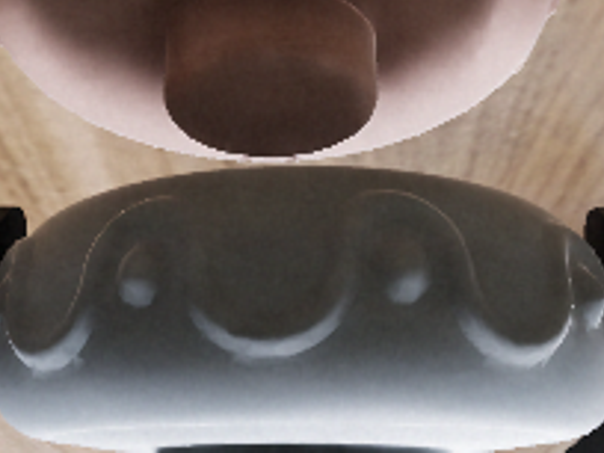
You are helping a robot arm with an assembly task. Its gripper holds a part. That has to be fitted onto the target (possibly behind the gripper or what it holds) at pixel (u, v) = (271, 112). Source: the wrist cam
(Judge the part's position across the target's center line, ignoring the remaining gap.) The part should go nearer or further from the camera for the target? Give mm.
Nearer, 1.9 mm.
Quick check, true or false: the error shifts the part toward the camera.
False
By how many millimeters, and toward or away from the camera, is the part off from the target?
1.9 mm away from the camera.
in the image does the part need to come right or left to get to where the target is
left
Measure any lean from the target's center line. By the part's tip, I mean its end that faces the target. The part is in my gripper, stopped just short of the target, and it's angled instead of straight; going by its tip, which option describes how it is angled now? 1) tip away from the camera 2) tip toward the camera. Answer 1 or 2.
2
